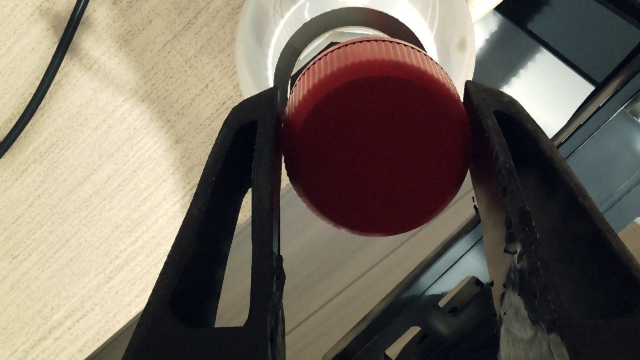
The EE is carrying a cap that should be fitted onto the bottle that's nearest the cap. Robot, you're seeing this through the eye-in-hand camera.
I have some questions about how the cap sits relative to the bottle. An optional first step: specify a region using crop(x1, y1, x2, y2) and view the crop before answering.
crop(200, 0, 510, 310)
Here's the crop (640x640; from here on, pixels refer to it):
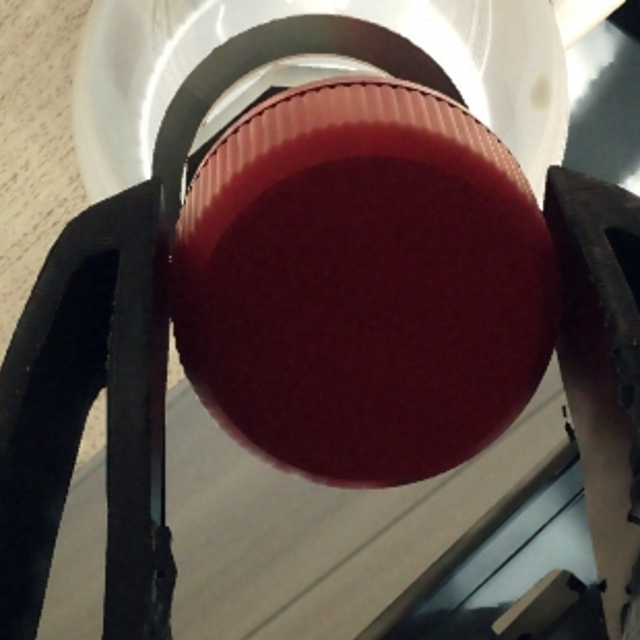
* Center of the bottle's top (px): (315, 222)
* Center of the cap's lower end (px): (355, 254)
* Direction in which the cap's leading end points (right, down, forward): [0.01, -0.39, 0.92]
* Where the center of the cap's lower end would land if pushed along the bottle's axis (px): (354, 234)
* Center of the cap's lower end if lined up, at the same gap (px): (315, 241)
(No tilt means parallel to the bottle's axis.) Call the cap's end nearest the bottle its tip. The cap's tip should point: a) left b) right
b
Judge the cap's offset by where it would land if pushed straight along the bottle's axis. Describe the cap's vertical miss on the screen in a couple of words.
Too far down
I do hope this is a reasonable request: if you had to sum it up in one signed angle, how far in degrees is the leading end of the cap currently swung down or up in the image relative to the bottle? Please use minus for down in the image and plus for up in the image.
+3°
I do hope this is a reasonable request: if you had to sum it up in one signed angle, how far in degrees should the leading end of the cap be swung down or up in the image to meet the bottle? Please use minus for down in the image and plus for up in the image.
-3°
